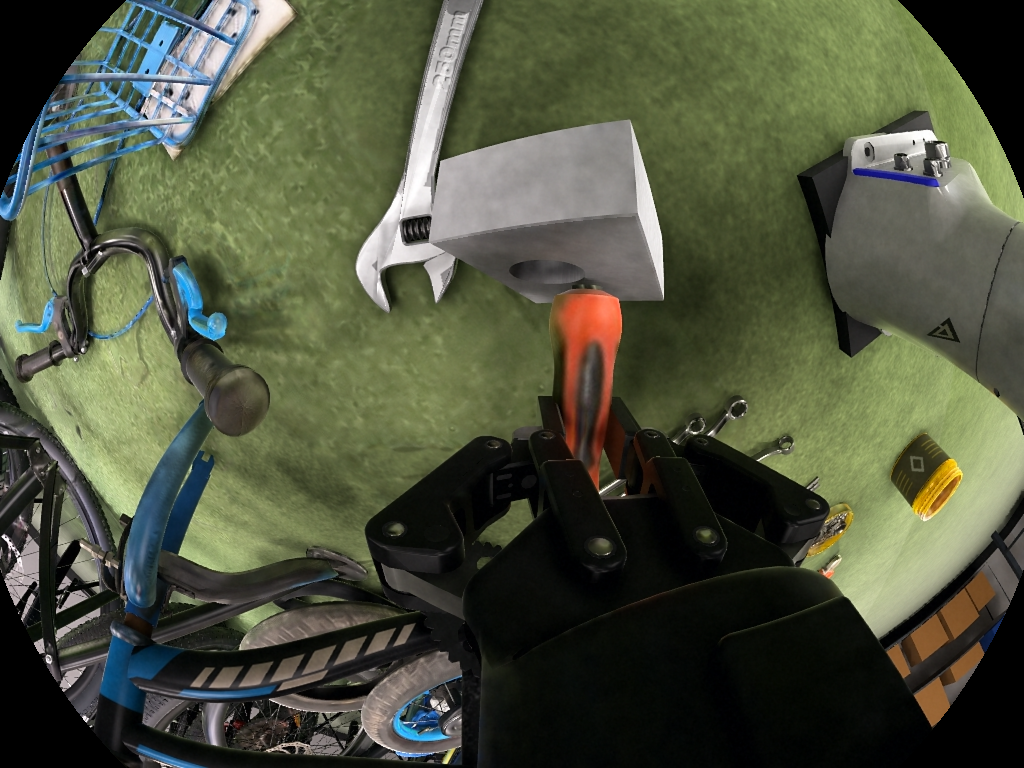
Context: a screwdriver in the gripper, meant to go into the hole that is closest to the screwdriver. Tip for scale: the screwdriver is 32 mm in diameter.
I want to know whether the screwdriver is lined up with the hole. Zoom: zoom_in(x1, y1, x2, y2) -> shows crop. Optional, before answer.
zoom_in(410, 170, 760, 520)
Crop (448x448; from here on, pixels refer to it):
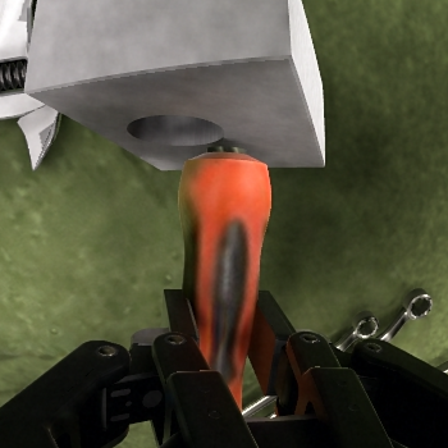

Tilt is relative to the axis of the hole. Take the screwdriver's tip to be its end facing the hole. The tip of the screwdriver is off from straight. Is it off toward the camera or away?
toward

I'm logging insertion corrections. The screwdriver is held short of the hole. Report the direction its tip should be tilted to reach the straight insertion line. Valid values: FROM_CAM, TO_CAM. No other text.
FROM_CAM

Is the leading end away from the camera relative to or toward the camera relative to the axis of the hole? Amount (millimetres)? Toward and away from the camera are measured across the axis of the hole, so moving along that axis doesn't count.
Away, 3.6 mm

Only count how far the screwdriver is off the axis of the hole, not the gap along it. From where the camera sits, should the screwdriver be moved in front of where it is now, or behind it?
in front
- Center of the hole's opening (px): (175, 131)
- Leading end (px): (226, 149)
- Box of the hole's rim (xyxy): [126, 114, 224, 145]
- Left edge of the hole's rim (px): (127, 130)
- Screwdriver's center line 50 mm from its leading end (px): (220, 293)
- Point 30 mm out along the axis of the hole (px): (171, 218)
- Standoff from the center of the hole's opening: 4.4 mm
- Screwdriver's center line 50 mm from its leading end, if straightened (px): (219, 295)
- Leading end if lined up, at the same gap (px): (175, 144)
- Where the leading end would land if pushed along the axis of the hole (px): (226, 137)
